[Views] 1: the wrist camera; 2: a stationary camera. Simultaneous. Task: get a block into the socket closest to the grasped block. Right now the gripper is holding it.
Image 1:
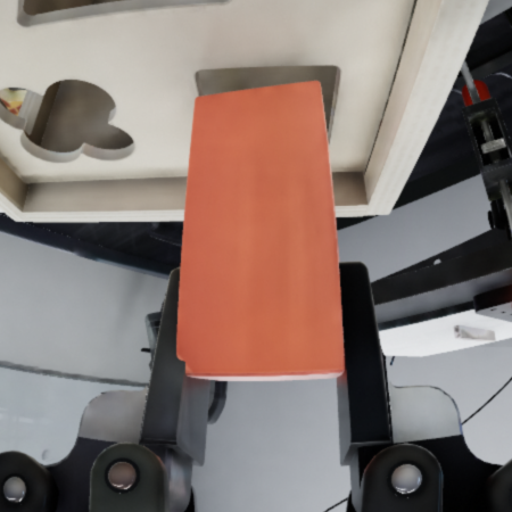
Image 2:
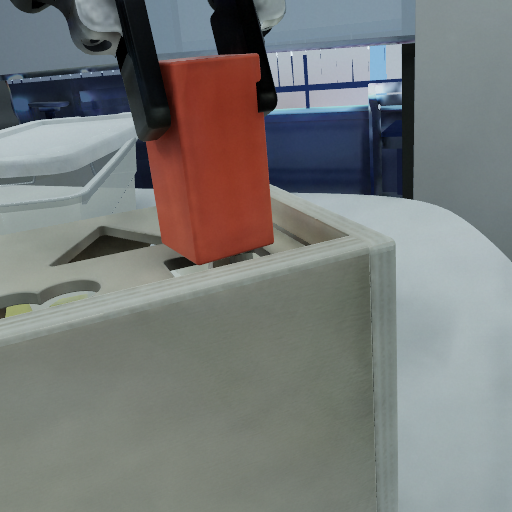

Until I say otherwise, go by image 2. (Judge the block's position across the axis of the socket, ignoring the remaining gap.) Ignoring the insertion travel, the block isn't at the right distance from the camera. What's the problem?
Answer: It's too far from the camera.
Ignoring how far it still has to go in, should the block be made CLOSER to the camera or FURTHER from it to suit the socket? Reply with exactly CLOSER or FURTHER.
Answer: CLOSER
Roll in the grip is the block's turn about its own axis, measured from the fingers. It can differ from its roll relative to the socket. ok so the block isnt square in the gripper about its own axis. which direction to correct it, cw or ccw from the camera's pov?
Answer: cw
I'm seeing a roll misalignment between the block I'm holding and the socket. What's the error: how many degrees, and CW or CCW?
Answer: 9° CCW
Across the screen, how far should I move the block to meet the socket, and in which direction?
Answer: 1.7 mm to the right
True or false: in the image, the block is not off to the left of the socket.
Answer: False
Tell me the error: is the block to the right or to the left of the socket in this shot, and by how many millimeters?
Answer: To the left, 1.7 millimeters
